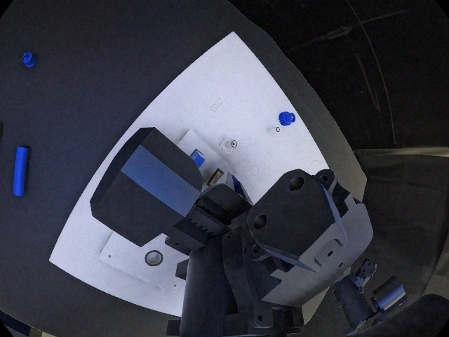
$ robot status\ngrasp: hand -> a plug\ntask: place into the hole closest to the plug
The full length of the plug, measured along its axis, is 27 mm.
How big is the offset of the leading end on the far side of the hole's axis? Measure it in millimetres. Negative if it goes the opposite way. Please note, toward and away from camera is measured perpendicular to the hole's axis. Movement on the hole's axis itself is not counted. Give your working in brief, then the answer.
Leading end at [219, 180], hole at [216, 179]
Gap along the axis ≈ 10.5 mm
Pushed straight in, it lands at [215, 179]
Its miss has a component of 1.2 px closer to the camera
Scale that way ≈ 0.75 px/mm
Offset = 1.2 / 0.75 = 1.6 mm
So: -1.6

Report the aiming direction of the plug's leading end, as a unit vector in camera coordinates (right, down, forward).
[-0.38, -0.17, 0.91]

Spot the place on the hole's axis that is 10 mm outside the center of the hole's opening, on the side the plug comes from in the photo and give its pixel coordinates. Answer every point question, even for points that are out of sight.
[220, 180]

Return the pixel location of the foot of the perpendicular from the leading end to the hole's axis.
[221, 180]
